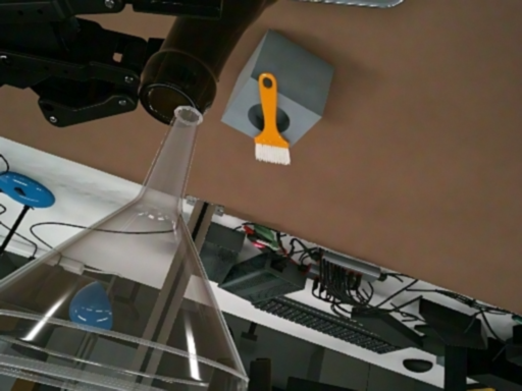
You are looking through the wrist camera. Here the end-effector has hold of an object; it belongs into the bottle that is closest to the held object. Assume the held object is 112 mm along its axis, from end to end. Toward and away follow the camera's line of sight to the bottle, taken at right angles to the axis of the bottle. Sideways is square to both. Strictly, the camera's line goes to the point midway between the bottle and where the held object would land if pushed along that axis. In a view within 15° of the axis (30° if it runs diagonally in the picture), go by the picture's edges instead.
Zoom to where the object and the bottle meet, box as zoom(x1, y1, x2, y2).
zoom(110, 50, 270, 210)
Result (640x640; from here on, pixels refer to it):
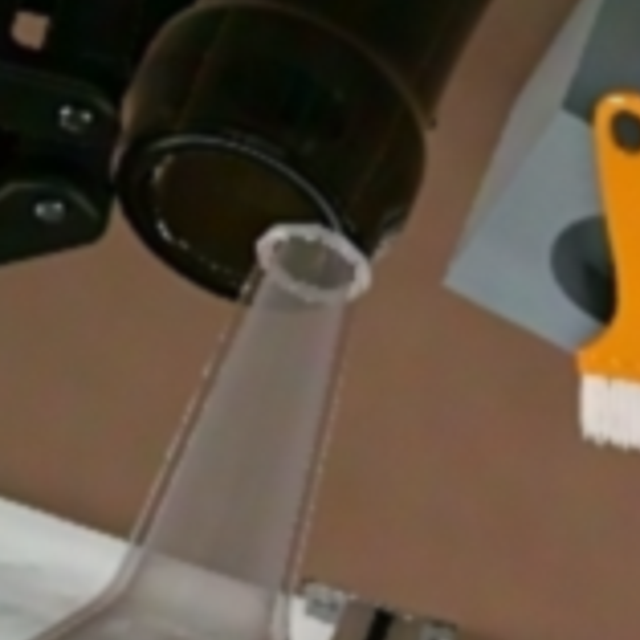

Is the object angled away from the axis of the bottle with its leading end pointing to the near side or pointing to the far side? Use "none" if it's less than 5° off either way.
none

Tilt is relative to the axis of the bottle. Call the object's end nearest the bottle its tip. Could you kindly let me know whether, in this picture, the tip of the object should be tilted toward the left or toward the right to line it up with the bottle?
The tip should be tilted toward the right.

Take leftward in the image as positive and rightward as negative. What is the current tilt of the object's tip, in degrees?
5°

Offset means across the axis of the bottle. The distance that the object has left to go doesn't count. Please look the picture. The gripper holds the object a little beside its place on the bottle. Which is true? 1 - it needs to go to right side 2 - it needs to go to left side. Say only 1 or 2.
2

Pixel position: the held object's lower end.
(315, 257)

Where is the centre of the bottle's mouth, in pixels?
(236, 225)

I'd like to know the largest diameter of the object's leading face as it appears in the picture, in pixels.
118

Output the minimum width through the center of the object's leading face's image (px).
68

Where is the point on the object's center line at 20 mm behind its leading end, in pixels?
(264, 409)

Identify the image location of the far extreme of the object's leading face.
(300, 287)

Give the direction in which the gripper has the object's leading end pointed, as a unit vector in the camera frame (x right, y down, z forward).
[0.19, -0.86, 0.48]

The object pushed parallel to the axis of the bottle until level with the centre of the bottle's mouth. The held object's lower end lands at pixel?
(320, 247)
